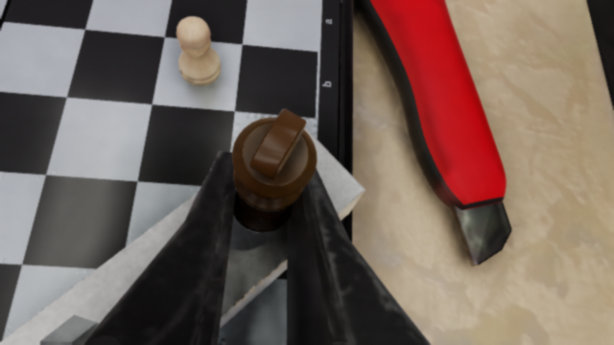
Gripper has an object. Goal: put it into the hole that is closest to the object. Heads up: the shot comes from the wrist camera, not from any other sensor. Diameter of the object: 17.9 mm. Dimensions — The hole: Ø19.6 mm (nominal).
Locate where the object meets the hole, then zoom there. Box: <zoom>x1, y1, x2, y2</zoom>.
<zoom>120, 60, 360, 300</zoom>
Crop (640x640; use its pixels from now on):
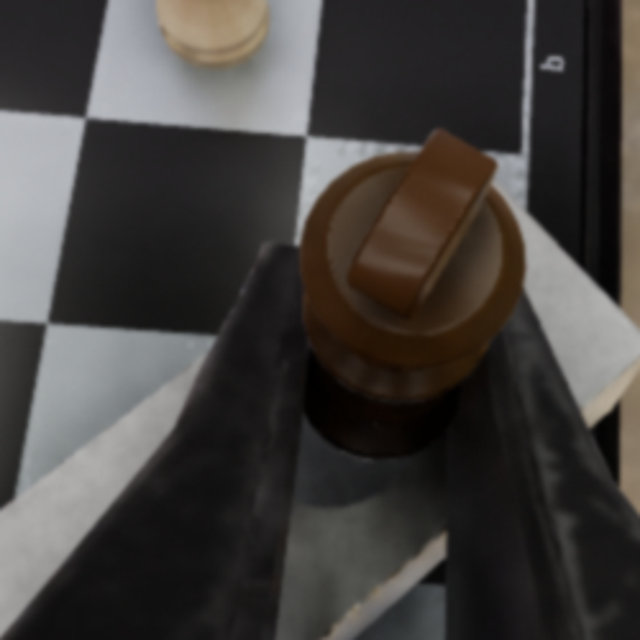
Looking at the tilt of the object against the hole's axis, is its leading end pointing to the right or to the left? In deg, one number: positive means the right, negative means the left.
-3
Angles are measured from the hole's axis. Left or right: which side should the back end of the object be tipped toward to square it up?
Left
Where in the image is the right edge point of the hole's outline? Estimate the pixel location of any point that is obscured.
[420, 415]
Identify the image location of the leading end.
[379, 383]
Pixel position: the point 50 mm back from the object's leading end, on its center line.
[421, 229]
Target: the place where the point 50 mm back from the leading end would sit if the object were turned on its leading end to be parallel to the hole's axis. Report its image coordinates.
[385, 177]
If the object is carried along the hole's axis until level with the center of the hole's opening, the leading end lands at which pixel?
[378, 391]
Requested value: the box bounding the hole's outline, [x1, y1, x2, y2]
[240, 335, 419, 507]
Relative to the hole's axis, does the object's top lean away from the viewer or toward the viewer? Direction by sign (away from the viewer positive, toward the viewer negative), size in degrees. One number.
-5
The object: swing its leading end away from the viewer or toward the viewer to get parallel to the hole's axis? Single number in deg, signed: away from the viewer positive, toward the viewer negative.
-5
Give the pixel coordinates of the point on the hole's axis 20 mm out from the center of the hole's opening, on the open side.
[324, 363]
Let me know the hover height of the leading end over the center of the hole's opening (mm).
3.3 mm
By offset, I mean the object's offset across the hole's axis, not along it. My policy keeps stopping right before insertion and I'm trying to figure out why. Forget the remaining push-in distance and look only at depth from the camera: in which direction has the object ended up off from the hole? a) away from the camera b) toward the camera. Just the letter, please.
a
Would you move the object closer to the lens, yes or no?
Yes
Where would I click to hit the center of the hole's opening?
[330, 419]
